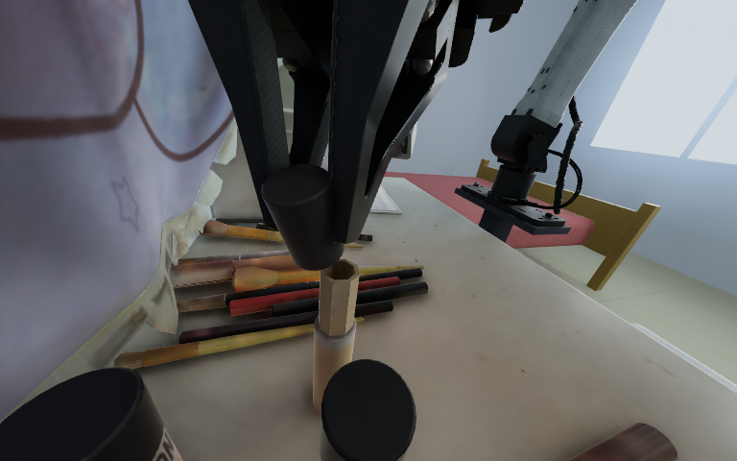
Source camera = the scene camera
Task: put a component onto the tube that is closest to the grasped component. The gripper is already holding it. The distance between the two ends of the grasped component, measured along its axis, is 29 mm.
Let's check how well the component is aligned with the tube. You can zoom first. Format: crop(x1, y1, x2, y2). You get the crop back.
crop(230, 140, 390, 300)
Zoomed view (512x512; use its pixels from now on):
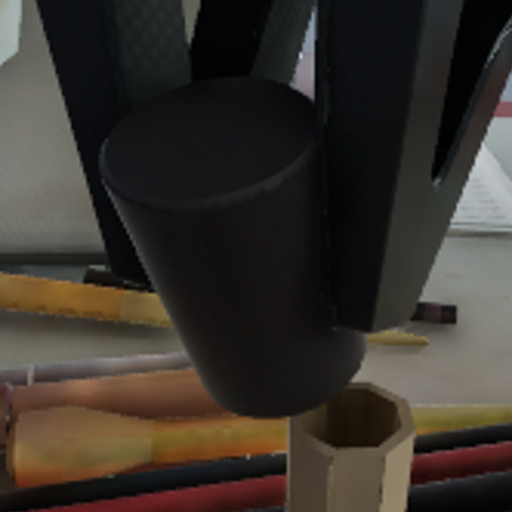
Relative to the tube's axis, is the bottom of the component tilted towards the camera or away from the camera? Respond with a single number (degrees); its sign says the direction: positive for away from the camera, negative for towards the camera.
20
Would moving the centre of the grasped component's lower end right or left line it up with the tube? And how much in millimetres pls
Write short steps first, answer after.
Bottom at [284, 351], tube at [352, 416]
Gap along the axis ≈ 4.8 mm
Pushed straight on, it lands at [283, 387]
Its miss has a component of 70.5 px left
Scale that way ≈ 9.09 px/mm
Offset = 70.5 / 9.09 = 7.8 mm
Final answer: right, 7.8 mm
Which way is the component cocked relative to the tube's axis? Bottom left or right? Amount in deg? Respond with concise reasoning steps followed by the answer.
Bottom at [284, 351]
20 mm back along its center line: [239, 215]
If it were straight, that would be at [289, 179]
The difference has a component of 43.1 px left
At about 10.82 px/mm, that's 43.1 / 10.82 = 4.0 mm
Its tail end leans asin(4.0 / 20) = 12° that way, so its bottom points right
Final answer: right, 12°
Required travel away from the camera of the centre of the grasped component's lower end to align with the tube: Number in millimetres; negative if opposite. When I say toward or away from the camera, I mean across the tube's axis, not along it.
-5.2
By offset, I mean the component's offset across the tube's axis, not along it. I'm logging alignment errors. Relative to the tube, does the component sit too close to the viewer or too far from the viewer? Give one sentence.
It sits too far from the viewer.
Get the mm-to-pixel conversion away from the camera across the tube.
5.5
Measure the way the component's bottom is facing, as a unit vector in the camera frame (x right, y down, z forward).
[0.04, 0.68, 0.73]
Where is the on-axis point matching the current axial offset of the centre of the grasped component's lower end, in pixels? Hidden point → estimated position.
[355, 380]
